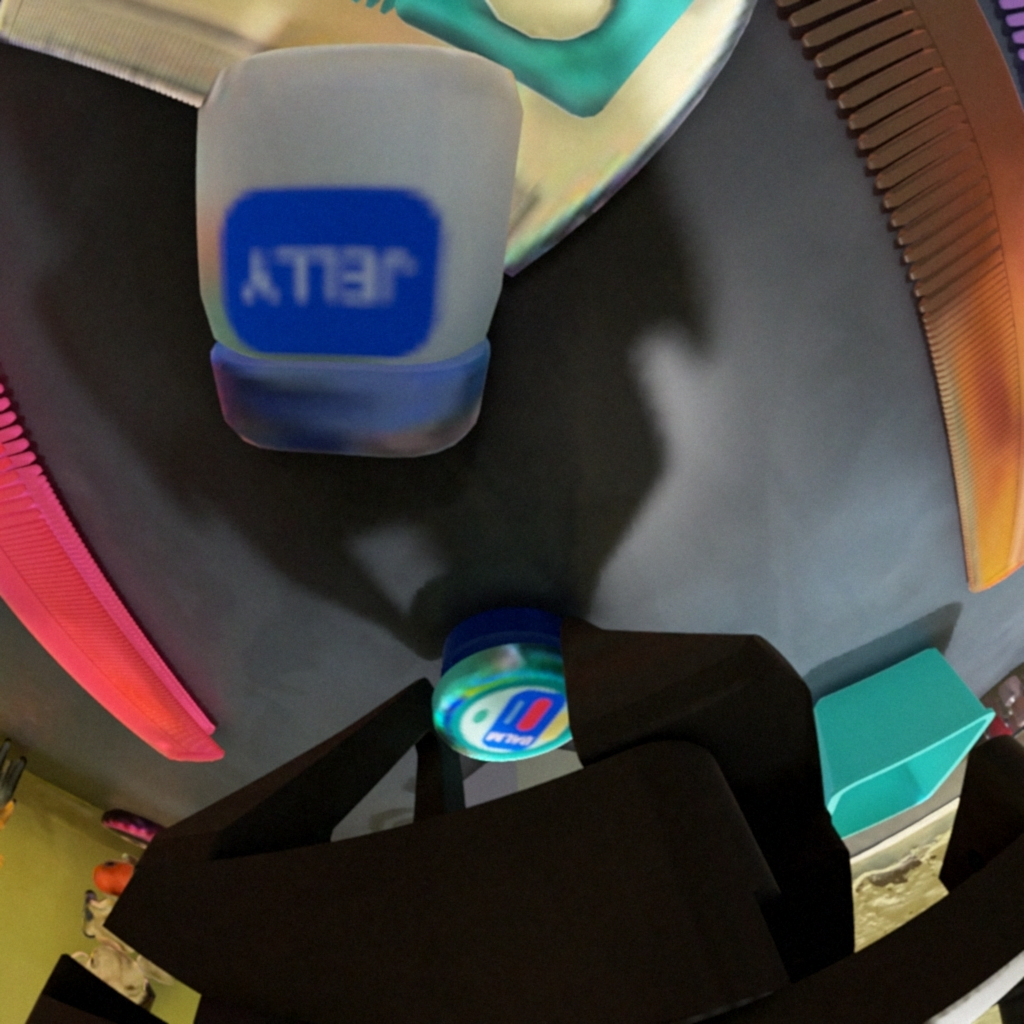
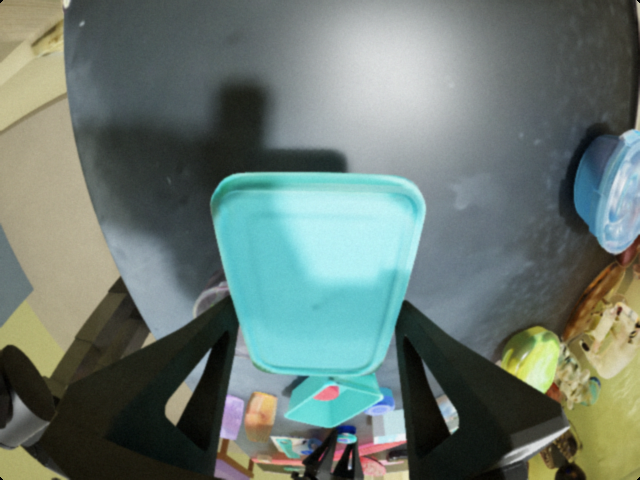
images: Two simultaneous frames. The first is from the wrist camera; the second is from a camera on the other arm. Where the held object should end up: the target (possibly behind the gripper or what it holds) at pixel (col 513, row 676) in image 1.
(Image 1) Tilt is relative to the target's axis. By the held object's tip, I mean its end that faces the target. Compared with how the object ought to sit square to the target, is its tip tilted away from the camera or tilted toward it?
Away from the camera

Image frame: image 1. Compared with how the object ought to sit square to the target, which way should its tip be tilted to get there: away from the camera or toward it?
Toward it

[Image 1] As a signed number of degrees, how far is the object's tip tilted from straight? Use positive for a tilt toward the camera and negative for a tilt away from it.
-5°

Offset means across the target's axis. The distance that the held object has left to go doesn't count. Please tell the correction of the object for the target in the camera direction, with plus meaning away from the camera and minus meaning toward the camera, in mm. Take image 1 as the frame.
+2 mm

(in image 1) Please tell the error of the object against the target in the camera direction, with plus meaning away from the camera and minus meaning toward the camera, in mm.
-2 mm

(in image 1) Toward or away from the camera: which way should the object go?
Away from the camera

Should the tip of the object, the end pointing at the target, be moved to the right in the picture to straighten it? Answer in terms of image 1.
Yes

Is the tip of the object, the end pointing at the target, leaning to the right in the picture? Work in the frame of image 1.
No

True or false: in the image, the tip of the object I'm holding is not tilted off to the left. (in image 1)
False
